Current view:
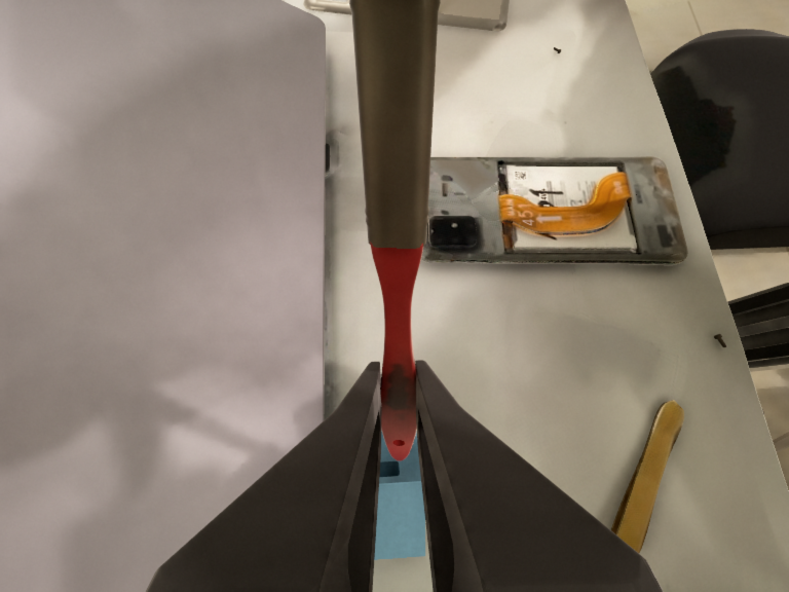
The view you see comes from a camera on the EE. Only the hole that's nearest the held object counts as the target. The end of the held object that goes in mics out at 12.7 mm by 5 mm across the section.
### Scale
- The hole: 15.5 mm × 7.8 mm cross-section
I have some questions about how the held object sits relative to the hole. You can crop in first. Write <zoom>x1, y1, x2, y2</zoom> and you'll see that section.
<zoom>300, 300, 510, 510</zoom>
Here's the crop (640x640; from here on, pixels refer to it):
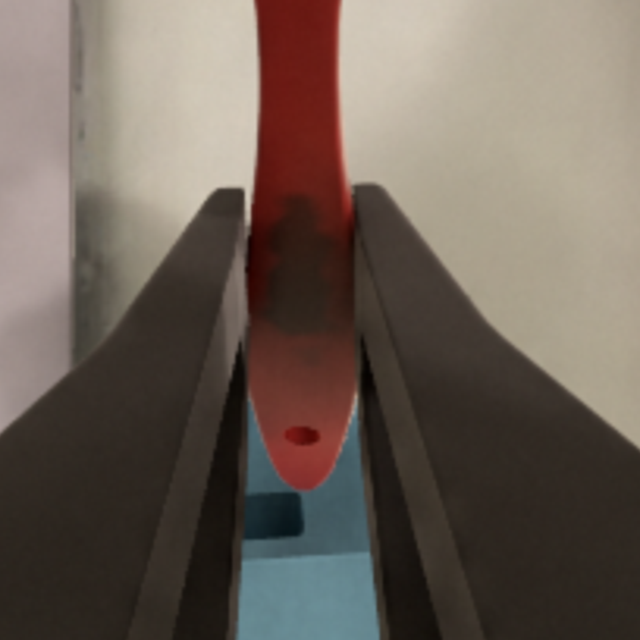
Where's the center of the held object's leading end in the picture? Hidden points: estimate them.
x=304, y=473
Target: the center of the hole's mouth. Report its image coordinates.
x=242, y=517
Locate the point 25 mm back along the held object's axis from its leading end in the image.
x=302, y=367
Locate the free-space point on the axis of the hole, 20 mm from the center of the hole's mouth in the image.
x=235, y=383
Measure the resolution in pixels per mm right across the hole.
7.9
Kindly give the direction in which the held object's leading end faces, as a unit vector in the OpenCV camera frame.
[0.02, 0.76, 0.65]
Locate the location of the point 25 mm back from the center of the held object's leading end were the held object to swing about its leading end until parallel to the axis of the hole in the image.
x=298, y=300
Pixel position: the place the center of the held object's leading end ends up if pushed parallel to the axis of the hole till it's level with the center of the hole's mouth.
x=305, y=511
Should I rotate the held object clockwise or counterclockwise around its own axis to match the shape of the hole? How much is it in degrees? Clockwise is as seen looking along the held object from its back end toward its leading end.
7° counterclockwise
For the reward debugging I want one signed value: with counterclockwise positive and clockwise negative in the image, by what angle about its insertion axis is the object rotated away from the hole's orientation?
-7°
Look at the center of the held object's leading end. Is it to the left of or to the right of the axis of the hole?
right
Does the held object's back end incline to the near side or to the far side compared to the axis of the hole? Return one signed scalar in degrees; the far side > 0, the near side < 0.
-23
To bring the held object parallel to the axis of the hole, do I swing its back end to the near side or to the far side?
far side
